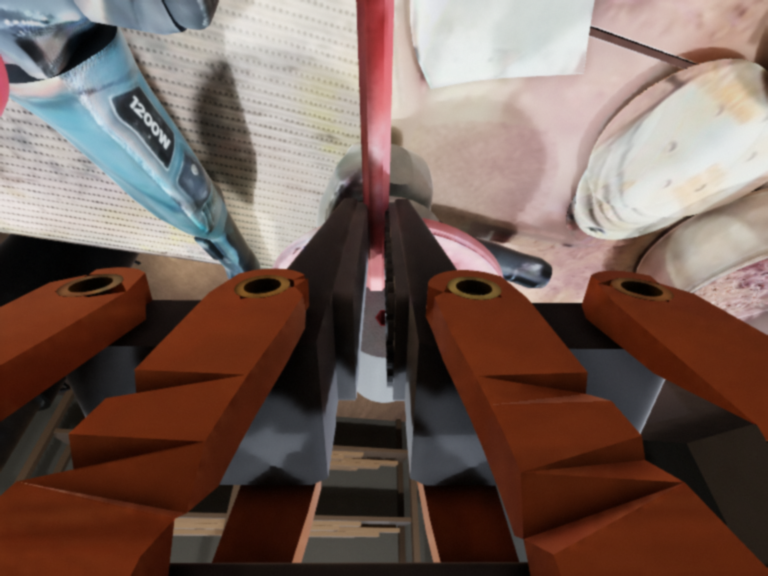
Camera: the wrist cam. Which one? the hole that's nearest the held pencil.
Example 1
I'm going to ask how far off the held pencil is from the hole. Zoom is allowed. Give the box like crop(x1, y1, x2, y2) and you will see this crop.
crop(280, 210, 480, 410)
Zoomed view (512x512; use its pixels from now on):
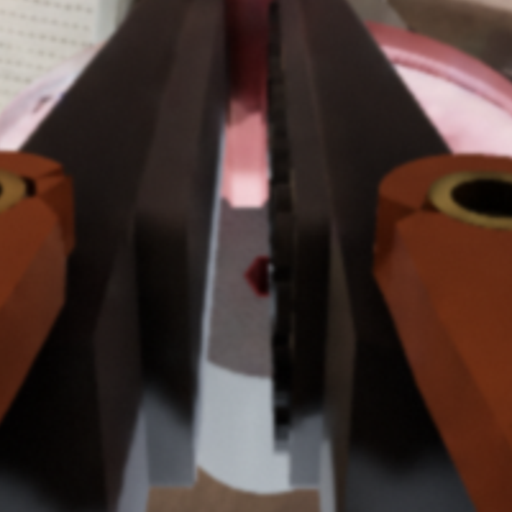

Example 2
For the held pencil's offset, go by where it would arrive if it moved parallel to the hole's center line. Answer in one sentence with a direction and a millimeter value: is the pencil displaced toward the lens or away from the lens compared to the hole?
It is displaced 7.4 mm toward the lens.

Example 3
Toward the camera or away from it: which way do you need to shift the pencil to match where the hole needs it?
Away

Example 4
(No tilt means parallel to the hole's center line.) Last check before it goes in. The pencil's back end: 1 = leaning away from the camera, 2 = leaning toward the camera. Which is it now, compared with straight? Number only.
1

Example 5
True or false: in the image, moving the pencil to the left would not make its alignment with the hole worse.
False

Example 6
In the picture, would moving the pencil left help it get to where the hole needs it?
No

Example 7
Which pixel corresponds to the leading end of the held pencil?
(247, 190)

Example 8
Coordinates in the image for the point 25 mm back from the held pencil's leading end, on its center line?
(246, 47)

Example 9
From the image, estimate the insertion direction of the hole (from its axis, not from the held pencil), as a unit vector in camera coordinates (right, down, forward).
[-0.02, 0.61, 0.79]

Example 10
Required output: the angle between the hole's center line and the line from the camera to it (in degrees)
33 deg

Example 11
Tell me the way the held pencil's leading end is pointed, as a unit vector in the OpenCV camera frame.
[-0.01, 0.69, 0.72]

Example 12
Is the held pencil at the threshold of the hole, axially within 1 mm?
no

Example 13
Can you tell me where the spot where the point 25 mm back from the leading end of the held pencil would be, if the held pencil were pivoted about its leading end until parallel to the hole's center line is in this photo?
(247, 60)

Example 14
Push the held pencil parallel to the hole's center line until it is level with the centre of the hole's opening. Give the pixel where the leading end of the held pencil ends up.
(246, 311)
